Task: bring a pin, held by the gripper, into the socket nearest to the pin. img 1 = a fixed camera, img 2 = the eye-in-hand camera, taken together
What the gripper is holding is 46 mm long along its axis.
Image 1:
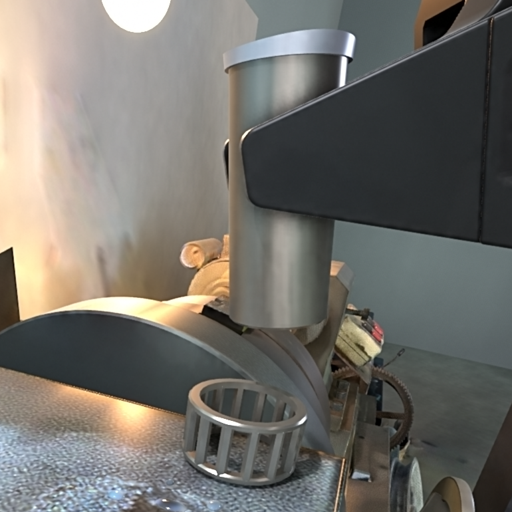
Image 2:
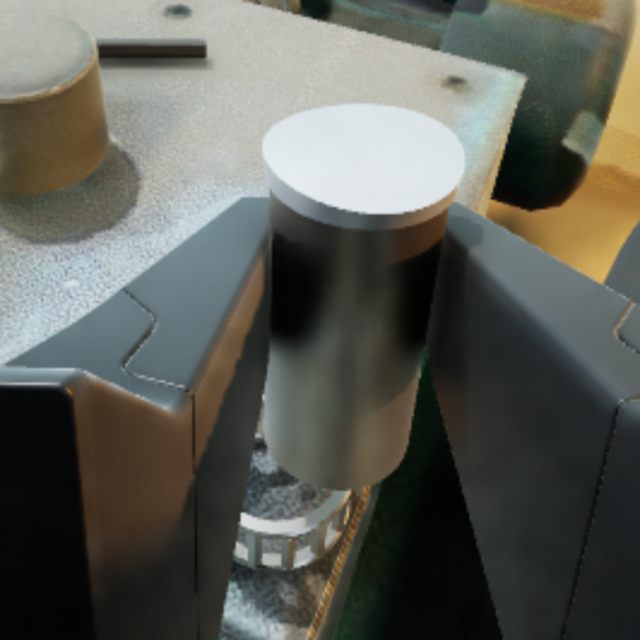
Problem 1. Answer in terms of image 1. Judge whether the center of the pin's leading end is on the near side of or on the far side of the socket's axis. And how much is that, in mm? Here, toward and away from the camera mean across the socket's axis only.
8.7 mm to the far side

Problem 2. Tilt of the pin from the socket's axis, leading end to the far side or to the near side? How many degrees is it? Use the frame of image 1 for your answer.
2° to the far side

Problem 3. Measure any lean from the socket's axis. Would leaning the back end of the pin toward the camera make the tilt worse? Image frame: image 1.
Yes

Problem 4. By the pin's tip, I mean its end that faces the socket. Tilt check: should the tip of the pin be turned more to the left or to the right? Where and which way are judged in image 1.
left

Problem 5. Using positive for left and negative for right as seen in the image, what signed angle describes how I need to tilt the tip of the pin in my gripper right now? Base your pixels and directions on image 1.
9°

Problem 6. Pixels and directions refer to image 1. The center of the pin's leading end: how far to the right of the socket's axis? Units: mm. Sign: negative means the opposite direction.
2.5

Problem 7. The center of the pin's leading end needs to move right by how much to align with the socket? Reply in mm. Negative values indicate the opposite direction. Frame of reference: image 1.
-2.5

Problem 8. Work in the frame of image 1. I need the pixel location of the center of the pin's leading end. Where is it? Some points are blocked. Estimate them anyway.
(277, 317)

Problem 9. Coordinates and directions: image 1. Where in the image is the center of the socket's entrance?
(248, 400)

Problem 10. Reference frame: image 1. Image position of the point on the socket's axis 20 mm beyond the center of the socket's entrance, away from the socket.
(266, 304)

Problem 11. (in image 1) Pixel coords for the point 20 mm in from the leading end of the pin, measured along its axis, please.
(281, 213)

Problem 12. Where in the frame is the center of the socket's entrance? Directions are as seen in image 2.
(276, 456)

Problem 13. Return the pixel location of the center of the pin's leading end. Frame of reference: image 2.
(335, 431)

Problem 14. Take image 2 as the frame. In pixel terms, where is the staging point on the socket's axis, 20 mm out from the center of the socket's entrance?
(279, 383)

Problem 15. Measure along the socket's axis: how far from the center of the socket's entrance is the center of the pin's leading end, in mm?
15.9 mm

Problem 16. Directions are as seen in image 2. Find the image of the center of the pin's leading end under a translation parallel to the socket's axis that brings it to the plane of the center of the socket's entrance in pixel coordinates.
(327, 486)

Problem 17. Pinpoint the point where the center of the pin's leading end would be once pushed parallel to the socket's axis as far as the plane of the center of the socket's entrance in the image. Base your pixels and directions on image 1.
(262, 388)

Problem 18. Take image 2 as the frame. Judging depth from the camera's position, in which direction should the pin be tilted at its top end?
Toward the camera's position

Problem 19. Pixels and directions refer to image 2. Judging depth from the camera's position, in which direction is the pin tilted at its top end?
Away from the camera's position
